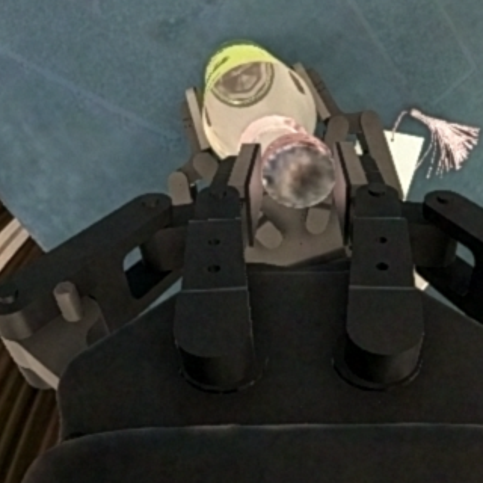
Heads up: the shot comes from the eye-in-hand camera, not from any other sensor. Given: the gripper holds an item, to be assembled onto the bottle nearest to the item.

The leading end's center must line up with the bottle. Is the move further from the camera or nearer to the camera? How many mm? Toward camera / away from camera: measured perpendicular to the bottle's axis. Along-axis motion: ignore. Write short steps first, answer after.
Leading end at [297, 166], bottle at [277, 156]
Gap along the axis ≈ 12.7 mm
Pushed straight on, it lands at [292, 156]
Its miss has a component of 5.1 px further from the camera
Scale that way ≈ 2.29 px/mm
Offset = 5.1 / 2.29 = 2.2 mm
=> Nearer, 2.2 mm

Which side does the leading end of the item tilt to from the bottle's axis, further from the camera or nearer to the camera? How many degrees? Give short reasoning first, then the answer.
Leading end at [297, 166]
10 mm back along its center line: [297, 178]
If it were straight, that would be at [301, 176]
The difference has a component of 1.2 px further from the camera
At about 2.54 px/mm, that's 1.2 / 2.54 = 0.5 mm
Its back end leans asin(0.5 / 10) = 3° that way, so its leading end points nearer to the camera
=> Nearer, 3 degrees

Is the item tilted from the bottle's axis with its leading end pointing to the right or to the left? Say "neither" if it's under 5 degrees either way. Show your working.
Leading end at [297, 166]
10 mm back along its center line: [297, 178]
If it were straight, that would be at [301, 176]
The difference has a component of 4.7 px to the left
At about 2.76 px/mm, that's 4.7 / 2.76 = 1.7 mm
Its back end leans asin(1.7 / 10) = 10° that way, so its leading end points to the right
=> Right
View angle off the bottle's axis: 19 degrees
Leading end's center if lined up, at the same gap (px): [280, 167]
